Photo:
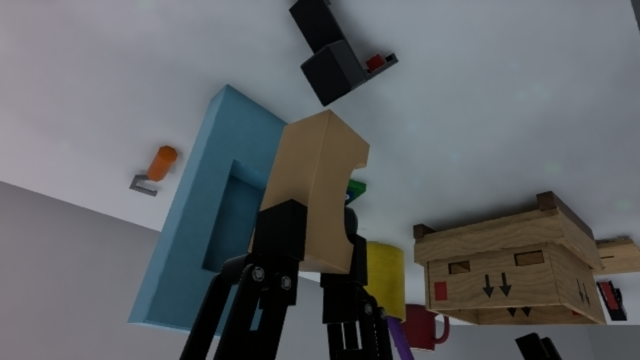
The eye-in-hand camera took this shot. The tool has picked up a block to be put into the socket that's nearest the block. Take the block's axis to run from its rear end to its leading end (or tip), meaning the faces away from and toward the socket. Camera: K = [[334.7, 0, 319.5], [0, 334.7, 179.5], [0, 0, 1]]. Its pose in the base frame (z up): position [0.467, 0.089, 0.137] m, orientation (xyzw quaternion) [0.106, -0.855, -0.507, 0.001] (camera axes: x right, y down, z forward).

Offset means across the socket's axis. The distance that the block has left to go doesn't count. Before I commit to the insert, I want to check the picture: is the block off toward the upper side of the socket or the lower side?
It's off toward the upper side in the picture.

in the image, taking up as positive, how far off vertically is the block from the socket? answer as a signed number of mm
+1.3 mm

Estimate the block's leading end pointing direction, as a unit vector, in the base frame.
[0.62, 0.78, -0.12]

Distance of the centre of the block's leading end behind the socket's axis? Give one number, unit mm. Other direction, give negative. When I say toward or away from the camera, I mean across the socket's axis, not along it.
2.0

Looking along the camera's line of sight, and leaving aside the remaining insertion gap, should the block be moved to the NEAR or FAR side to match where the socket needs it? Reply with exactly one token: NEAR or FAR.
NEAR

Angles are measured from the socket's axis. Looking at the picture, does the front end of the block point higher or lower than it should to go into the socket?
higher

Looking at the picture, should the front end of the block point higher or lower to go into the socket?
lower

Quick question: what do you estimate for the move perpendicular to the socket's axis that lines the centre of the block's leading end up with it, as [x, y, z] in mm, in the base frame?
[0.6, -0.4, 2.3]

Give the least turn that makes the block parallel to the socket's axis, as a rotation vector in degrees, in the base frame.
[6, -4, 6]

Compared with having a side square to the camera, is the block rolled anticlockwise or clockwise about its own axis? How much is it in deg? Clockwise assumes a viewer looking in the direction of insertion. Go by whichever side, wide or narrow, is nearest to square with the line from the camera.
31° clockwise

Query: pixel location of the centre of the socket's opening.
x=244, y=219

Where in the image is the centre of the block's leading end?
x=291, y=197

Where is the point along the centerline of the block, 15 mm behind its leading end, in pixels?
x=315, y=193

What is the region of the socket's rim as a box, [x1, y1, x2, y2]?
[200, 158, 277, 284]

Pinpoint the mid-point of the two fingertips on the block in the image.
x=315, y=228

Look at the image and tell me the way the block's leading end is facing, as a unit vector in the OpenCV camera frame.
[-0.73, 0.15, 0.67]

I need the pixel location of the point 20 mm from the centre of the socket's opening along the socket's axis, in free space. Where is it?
x=266, y=210

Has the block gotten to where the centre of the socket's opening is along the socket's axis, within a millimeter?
No

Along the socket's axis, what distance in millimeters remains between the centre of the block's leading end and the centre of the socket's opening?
37.6 mm

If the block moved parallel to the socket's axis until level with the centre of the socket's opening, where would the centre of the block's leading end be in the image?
x=246, y=215

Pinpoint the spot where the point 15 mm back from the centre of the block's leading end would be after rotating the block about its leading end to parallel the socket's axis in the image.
x=313, y=188
